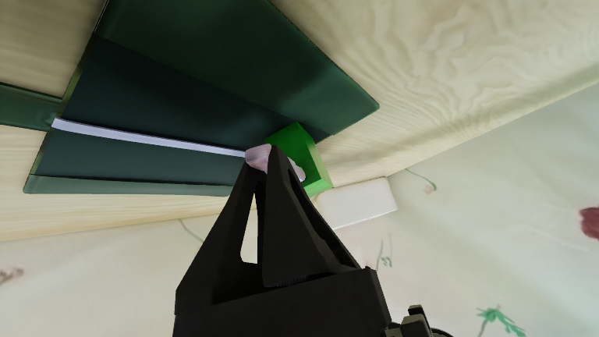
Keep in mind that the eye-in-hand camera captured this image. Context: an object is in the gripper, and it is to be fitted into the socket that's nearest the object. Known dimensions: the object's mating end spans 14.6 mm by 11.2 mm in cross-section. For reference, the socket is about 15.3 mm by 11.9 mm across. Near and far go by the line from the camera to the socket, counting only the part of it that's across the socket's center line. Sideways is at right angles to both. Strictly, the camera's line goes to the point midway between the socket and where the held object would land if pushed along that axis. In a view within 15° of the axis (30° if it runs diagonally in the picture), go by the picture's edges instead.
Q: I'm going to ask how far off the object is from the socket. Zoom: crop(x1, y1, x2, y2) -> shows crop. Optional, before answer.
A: crop(230, 140, 330, 240)
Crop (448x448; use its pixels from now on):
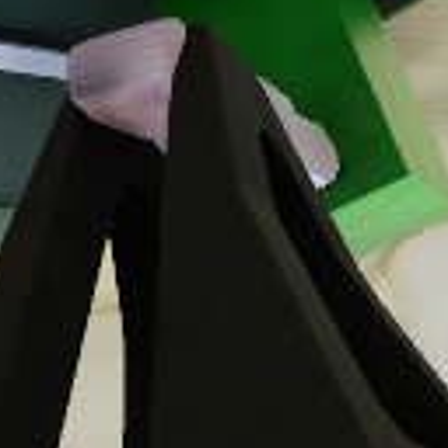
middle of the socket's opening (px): (297, 164)
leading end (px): (303, 168)
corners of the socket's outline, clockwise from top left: (249, 153), (323, 116), (348, 176), (271, 213)
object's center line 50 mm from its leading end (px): (166, 89)
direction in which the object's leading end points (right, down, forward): [0.35, 0.24, 0.91]
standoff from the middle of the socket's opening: 2.4 mm
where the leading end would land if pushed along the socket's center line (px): (307, 170)
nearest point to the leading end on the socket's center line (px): (293, 162)
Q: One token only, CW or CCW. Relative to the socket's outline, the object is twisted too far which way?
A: CW
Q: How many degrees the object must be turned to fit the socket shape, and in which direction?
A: 13° counterclockwise
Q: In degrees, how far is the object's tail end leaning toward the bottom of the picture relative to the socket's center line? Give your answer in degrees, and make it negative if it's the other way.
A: -2
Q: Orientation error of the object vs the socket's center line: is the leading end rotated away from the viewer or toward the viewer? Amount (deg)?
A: toward, 2°
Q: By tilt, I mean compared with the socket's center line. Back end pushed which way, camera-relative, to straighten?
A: Toward the camera.
